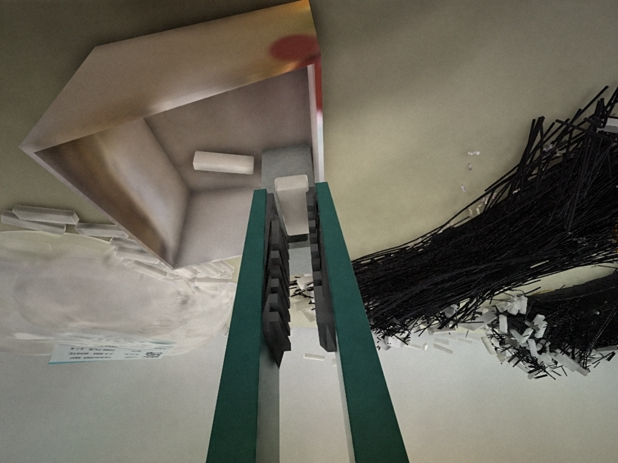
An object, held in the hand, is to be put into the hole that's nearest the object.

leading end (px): (299, 229)
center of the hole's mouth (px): (294, 235)
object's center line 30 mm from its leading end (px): (292, 186)
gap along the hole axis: 7 mm
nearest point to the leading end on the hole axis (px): (292, 226)
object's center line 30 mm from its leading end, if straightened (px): (289, 179)
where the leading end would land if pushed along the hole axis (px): (301, 238)

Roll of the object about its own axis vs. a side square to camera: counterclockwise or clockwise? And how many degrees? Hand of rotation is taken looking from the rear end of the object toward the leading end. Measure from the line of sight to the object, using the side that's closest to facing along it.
clockwise, 4 degrees

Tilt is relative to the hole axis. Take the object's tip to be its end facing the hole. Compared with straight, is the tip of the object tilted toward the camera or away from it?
The tip is tilted 5° away from the camera.

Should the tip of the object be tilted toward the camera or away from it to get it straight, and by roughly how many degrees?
Toward the camera, 5°

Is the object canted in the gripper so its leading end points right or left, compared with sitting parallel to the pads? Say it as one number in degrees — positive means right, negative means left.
0

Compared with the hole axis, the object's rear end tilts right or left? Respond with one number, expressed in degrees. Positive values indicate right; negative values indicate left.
1

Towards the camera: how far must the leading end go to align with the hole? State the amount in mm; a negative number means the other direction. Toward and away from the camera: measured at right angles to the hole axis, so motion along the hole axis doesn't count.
-2
